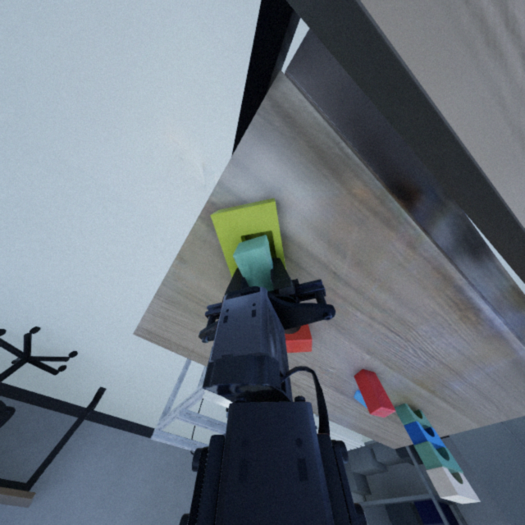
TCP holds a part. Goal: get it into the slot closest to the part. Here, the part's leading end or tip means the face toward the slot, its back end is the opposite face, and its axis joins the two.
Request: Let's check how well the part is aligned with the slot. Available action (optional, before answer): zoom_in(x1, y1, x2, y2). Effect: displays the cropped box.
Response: zoom_in(210, 210, 310, 310)
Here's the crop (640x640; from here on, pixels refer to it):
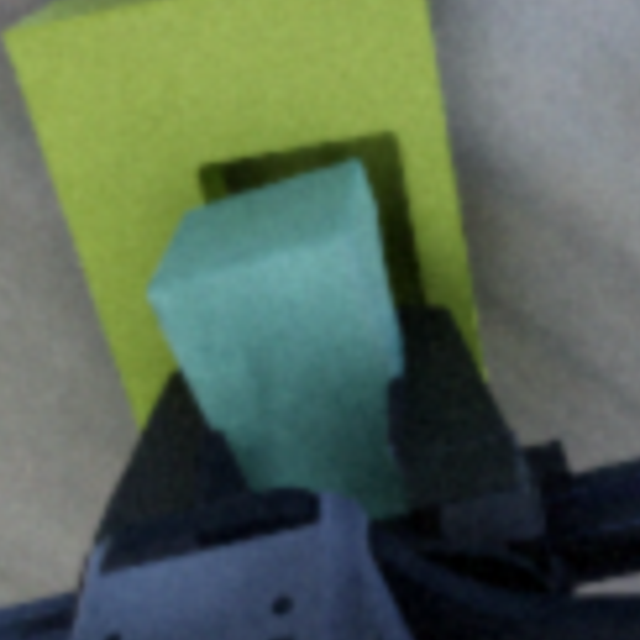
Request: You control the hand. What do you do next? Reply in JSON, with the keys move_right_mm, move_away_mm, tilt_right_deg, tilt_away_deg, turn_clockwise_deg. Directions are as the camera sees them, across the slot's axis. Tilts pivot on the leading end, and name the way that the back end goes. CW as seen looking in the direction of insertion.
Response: {"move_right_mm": -0.3, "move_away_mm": -2.0, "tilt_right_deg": 1, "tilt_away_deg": -1, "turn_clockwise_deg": 8}
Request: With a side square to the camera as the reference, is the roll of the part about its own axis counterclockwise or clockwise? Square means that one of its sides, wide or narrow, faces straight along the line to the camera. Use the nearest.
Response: Counterclockwise
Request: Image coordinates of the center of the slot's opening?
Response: [334, 329]
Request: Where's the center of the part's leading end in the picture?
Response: [335, 347]
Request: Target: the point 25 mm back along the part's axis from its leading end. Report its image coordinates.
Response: [325, 430]
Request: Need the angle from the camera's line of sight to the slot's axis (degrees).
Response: 27 degrees
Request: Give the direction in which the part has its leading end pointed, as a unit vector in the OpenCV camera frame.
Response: [0.06, -0.48, 0.87]
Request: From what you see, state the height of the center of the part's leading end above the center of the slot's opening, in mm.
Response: 2.6 mm
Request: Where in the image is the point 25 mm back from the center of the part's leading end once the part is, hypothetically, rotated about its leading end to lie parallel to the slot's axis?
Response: [328, 428]
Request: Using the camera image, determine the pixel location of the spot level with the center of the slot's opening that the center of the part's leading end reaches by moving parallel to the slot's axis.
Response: [335, 340]
